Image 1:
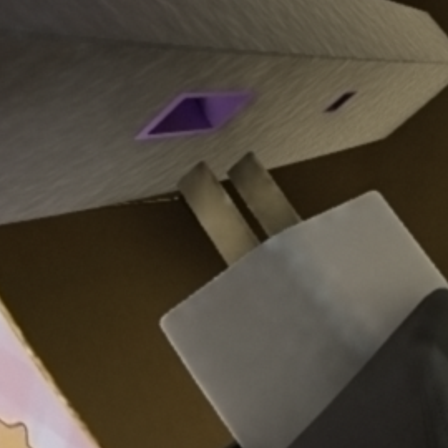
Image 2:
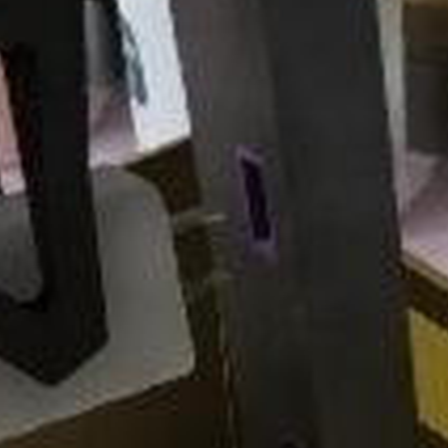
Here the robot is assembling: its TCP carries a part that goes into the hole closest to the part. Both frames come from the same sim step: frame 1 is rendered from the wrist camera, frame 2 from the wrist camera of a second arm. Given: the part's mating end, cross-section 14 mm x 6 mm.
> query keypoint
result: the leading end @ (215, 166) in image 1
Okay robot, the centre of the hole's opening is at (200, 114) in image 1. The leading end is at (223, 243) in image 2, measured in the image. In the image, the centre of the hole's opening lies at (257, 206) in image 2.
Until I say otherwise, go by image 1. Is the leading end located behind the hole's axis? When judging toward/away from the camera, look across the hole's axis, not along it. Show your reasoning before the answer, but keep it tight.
Image 1: leading end at (215, 166), hole at (200, 114)
Image 2: leading end at (223, 243), hole at (257, 206)
Let g be the gap along the axis, d the offset away from image 1's camera, and s the offset to the right in image 1
s ≈ -2.3 mm
In image 1 it looks 7.8 mm out along the axis: 0.95 g + 0.31 d = 7.8
In image 2 it looks 4.3 mm across the axis (down is positive): 0.6 d + 0.8 s = 4.3
Solving: g = 4.9 mm, d = 10.2 mm
Final answer: Yes
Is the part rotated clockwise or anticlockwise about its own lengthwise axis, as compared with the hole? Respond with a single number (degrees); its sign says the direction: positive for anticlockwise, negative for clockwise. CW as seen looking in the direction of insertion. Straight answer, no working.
+3
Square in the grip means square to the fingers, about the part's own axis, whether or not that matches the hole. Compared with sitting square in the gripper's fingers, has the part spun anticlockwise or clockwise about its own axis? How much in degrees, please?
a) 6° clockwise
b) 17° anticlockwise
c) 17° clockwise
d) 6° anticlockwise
d
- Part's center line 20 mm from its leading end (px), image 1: (290, 276)
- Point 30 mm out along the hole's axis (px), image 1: (324, 295)
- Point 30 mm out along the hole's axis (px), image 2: (115, 254)
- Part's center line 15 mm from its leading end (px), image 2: (155, 266)
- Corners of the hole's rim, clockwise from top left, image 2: (240, 155), (261, 167), (274, 256), (254, 243)
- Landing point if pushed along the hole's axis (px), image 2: (246, 236)
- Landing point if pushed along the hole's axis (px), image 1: (198, 140)
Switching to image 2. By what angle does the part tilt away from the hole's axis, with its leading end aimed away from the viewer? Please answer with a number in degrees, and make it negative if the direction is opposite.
+1
